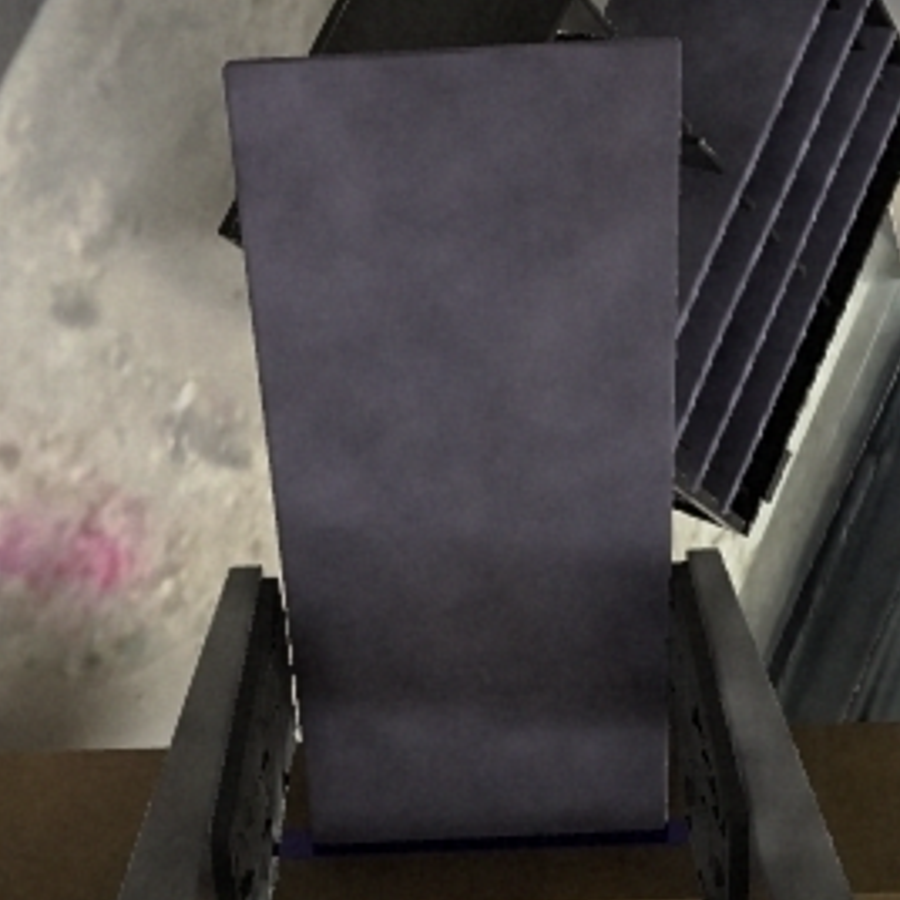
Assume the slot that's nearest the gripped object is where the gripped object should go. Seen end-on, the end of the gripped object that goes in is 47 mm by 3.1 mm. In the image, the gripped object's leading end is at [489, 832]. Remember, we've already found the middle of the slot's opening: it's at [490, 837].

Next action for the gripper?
It's lined up and straight, so push it straight in.
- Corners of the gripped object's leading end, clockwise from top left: [316, 833], [662, 817], [665, 832], [315, 848]
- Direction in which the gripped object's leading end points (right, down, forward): [0.04, 0.90, 0.43]
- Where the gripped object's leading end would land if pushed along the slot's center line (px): [490, 837]
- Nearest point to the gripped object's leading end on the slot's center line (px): [490, 832]
